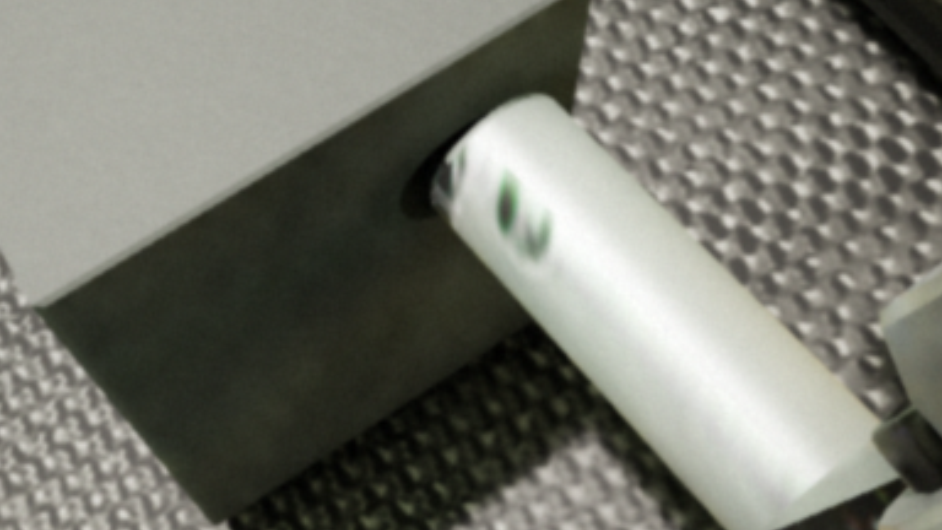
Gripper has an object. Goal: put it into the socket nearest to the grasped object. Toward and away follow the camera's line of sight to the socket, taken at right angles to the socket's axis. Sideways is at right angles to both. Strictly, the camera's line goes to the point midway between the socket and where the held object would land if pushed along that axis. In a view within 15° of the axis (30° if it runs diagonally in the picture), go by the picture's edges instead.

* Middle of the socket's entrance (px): (470, 163)
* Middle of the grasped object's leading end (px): (487, 148)
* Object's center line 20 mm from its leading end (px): (618, 284)
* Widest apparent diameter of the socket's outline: 172 px
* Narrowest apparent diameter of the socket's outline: 63 px
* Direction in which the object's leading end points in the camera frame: [-0.59, -0.68, 0.43]
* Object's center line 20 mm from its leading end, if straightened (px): (605, 293)
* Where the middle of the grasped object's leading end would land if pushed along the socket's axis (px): (479, 137)
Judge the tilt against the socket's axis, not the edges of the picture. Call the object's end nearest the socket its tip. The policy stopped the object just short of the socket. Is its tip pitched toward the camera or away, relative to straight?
Its tip is pitched toward the camera.
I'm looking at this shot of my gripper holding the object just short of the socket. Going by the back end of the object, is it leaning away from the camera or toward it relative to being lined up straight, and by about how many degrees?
Away from the camera, 3°
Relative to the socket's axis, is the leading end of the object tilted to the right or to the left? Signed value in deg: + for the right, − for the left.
-4
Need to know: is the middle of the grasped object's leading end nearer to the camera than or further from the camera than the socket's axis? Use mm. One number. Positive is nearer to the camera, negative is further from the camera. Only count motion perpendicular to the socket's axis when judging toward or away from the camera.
4.3
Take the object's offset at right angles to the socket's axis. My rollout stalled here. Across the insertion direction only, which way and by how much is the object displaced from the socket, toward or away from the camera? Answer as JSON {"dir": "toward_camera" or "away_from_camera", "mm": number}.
{"dir": "toward_camera", "mm": 4.3}
